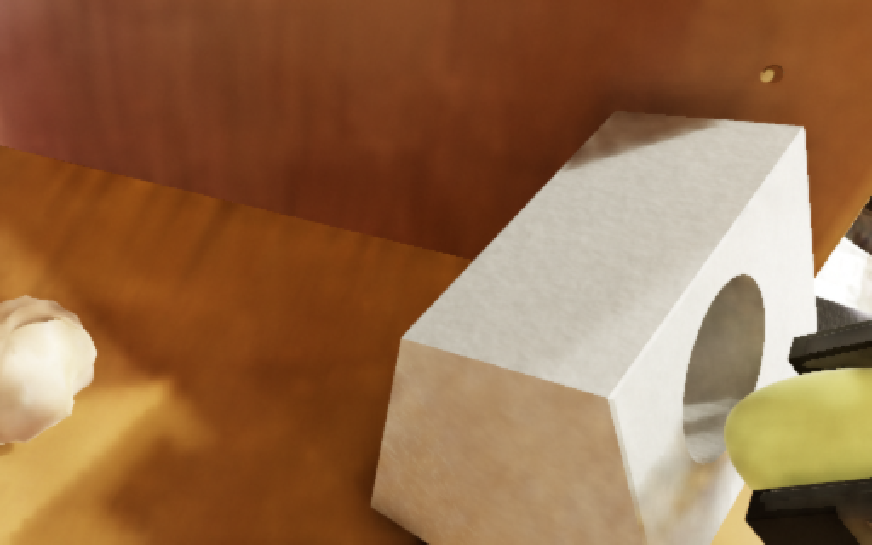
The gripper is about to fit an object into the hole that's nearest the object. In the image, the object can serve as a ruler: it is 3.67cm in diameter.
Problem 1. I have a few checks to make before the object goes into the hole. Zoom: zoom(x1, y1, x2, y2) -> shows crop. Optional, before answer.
zoom(402, 75, 872, 545)
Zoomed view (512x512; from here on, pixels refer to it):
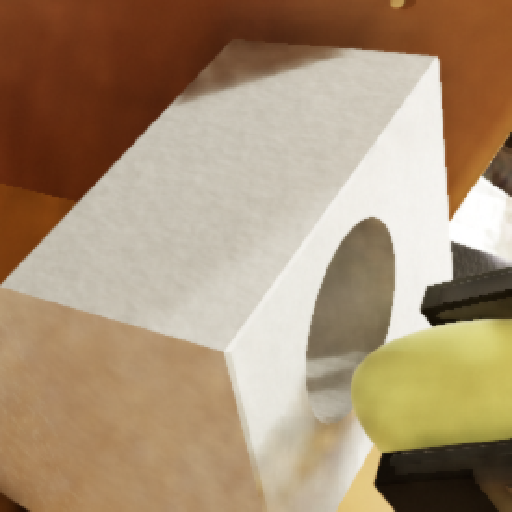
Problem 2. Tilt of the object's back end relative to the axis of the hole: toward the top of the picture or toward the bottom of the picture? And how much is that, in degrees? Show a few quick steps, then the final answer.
Leading end at (354, 381)
20 mm back along its center line: (463, 411)
If it were straight, that would be at (462, 412)
The difference has a component of 0.7 px toward the top of the picture
At about 5.71 px/mm, that's 0.7 / 5.71 = 0.1 mm
Its back end leans asin(0.1 / 20) = 0° that way
Final answer: 0°
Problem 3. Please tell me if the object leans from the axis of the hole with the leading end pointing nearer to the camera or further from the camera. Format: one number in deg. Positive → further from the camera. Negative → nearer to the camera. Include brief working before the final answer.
If it were straight, the object would be seen about 70° from end-on
It's seen about 71° from end-on
Its back end leans 71 - 70 = 1° further from the camera, so its leading end points nearer to the camera
Final answer: -1
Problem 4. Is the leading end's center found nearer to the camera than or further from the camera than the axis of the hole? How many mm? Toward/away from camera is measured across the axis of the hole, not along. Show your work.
Leading end at (354, 381), hole at (353, 321)
Gap along the axis ≈ 0.2 mm
Pushed straight in, it lands at (352, 380)
Its miss has a component of 13.9 px further from the camera
Scale that way ≈ 1.96 px/mm
Offset = 13.9 / 1.96 = 7.1 mm
Final answer: further, 7.1 mm
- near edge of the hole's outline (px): (313, 307)
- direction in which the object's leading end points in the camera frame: [-0.77, -0.17, 0.61]
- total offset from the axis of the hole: 12.8 mm
